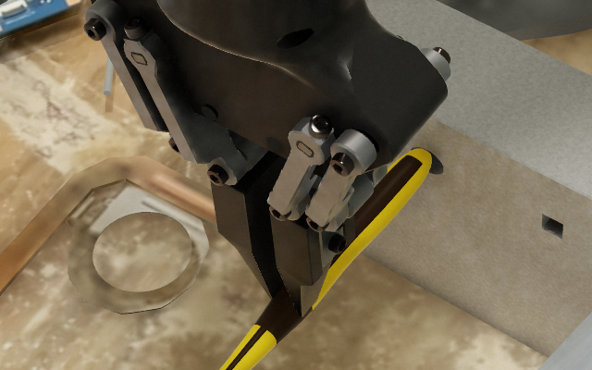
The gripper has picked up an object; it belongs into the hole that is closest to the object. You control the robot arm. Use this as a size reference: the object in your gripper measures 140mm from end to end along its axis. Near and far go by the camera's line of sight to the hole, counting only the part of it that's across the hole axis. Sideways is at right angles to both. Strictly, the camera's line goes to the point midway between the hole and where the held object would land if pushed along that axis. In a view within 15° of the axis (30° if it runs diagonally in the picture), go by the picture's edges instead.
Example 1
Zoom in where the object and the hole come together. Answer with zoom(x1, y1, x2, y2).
zoom(310, 90, 450, 230)
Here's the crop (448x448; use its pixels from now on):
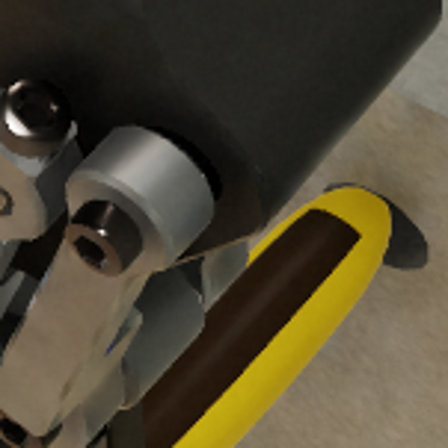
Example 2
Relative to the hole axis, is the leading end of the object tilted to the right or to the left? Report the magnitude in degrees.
0 deg
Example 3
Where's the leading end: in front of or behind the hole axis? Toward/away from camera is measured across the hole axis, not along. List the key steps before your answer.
Leading end at (372, 200), hole at (375, 226)
Gap along the axis ≈ 0.9 mm
Pushed straight in, it lands at (377, 194)
Its miss has a component of 25.6 px toward the viewer
Scale that way ≈ 5.42 px/mm
Offset = 25.6 / 5.42 = 4.7 mm
Answer: In front
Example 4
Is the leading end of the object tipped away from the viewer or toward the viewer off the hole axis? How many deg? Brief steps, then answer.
If it were straight, the object would be seen about 59° from end-on
It's seen about 60° from end-on
Its tail end leans 60 - 59 = 1° away from the viewer, so its leading end points toward the viewer
Answer: 1 deg toward
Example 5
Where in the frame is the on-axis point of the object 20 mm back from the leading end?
(248, 339)
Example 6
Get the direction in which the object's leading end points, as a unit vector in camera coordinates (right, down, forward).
[0.60, -0.66, 0.45]
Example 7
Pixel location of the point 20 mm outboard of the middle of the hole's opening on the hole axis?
(254, 363)
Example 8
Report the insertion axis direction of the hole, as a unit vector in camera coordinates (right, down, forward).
[0.60, -0.65, 0.47]
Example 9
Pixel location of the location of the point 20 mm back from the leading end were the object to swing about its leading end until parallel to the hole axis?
(250, 337)
